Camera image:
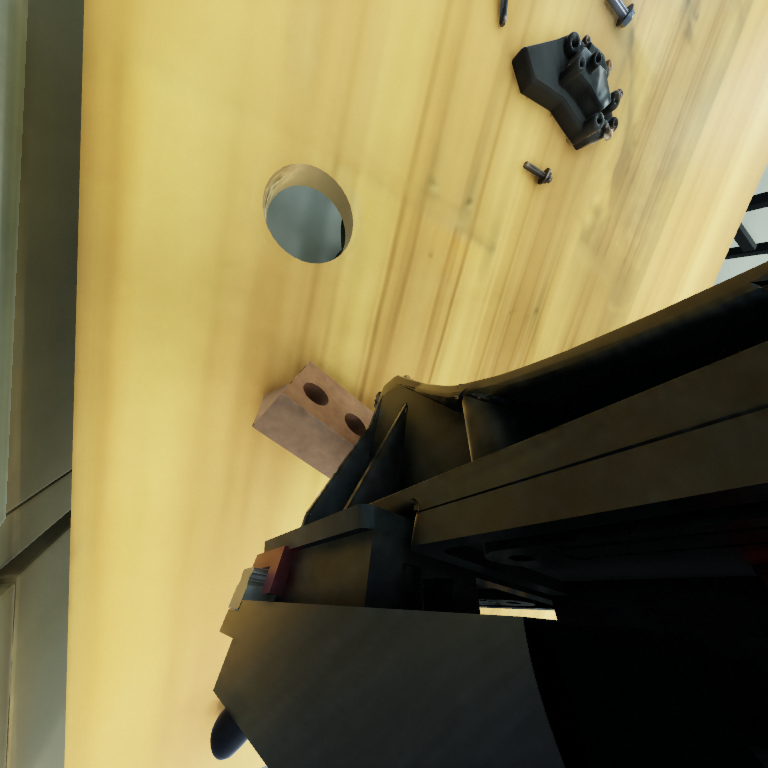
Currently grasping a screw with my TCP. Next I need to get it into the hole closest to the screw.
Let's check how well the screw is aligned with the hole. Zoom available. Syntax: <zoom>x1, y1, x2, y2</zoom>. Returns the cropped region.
<zoom>320, 350, 430, 460</zoom>
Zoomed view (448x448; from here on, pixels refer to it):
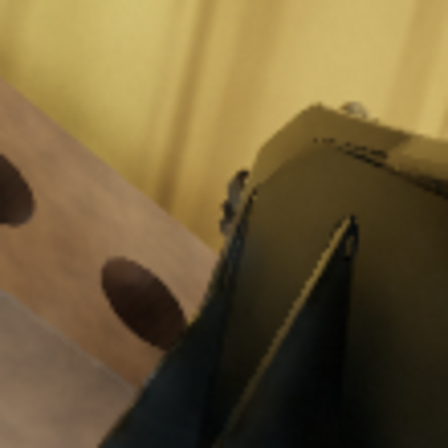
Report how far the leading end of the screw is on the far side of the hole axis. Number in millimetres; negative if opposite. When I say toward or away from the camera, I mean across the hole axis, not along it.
5.1
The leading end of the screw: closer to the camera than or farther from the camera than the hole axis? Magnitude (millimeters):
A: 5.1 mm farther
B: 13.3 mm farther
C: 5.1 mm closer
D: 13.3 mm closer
A
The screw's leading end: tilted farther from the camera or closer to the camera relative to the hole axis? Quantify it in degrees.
Farther, 14 deg
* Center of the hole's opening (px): (145, 303)
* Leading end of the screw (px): (229, 231)
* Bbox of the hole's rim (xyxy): [100, 257, 188, 351]
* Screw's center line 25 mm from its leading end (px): (347, 121)
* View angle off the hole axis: 61 deg
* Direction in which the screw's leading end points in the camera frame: [-0.61, 0.60, 0.52]
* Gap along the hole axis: 14.2 mm
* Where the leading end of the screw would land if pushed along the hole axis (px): (161, 294)
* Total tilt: 14 deg
